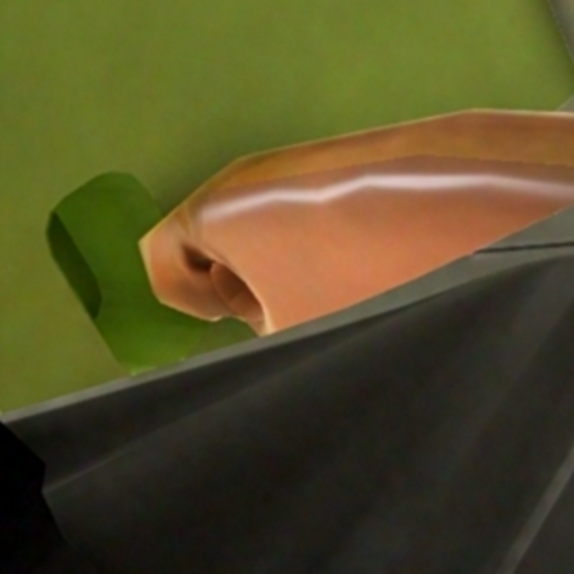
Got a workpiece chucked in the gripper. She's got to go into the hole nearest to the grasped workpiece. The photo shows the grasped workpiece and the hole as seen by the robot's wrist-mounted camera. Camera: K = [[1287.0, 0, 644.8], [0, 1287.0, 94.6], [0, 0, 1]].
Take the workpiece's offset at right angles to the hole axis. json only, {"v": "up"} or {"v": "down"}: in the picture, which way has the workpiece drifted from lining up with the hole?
{"v": "up"}
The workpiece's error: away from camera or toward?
Away from the camera.
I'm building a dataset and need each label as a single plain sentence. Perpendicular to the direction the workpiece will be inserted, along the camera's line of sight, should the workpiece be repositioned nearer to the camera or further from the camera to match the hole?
It should be repositioned nearer to the camera.
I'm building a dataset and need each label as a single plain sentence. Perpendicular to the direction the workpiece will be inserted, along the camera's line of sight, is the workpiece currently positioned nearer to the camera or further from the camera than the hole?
It is positioned further from the camera.
